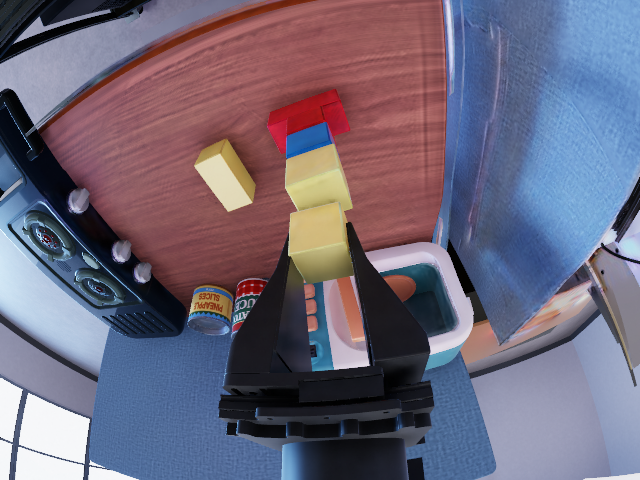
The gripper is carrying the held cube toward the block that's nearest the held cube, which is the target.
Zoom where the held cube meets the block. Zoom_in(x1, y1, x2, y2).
zoom_in(240, 150, 400, 310)
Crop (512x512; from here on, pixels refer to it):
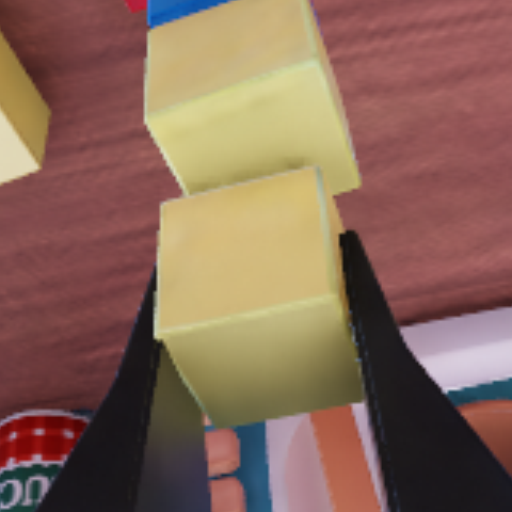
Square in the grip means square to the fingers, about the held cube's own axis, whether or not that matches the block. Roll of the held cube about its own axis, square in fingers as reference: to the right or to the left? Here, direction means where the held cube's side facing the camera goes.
Left
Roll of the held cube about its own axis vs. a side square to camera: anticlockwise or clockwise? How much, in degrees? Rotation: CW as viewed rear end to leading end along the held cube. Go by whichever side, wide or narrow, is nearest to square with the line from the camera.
14° anticlockwise
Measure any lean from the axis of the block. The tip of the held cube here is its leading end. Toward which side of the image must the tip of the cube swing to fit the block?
Left
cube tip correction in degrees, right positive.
-2
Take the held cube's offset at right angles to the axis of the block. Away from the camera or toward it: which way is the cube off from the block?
away
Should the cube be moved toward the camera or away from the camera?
toward the camera
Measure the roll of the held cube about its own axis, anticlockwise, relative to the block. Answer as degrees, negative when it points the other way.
-2
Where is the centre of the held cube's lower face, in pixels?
(263, 238)
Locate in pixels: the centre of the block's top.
(257, 153)
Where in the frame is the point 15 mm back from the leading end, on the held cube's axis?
(267, 302)
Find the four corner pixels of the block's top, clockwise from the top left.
(139, 117), (320, 58), (366, 188), (204, 236)
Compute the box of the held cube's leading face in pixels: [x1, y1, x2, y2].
[158, 160, 359, 304]
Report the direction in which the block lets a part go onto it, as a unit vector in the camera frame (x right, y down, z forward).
[-0.07, -0.73, 0.68]
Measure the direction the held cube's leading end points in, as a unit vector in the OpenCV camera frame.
[-0.03, -0.76, 0.65]
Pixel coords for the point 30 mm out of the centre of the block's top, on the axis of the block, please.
(271, 281)
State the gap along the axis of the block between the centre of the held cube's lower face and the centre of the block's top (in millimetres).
3.5
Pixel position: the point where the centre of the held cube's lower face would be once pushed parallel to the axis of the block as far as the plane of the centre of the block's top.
(262, 224)
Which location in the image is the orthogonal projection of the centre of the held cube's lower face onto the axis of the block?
(259, 166)
